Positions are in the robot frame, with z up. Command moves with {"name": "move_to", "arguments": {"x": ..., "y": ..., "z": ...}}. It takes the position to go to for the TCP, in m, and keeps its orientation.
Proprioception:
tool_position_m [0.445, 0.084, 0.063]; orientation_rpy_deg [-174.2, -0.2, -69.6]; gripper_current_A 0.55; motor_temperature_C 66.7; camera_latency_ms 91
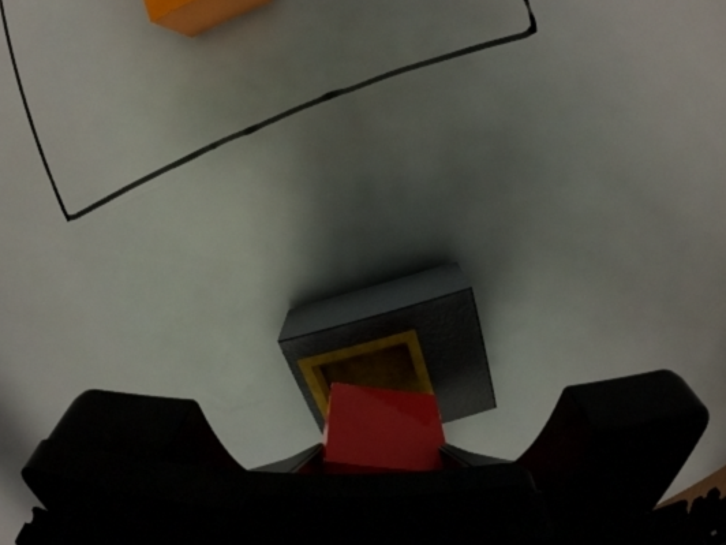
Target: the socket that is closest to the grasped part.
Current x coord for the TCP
0.445 m

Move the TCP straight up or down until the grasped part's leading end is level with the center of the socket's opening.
{"name": "move_to", "arguments": {"x": 0.445, "y": 0.084, "z": 0.043}}
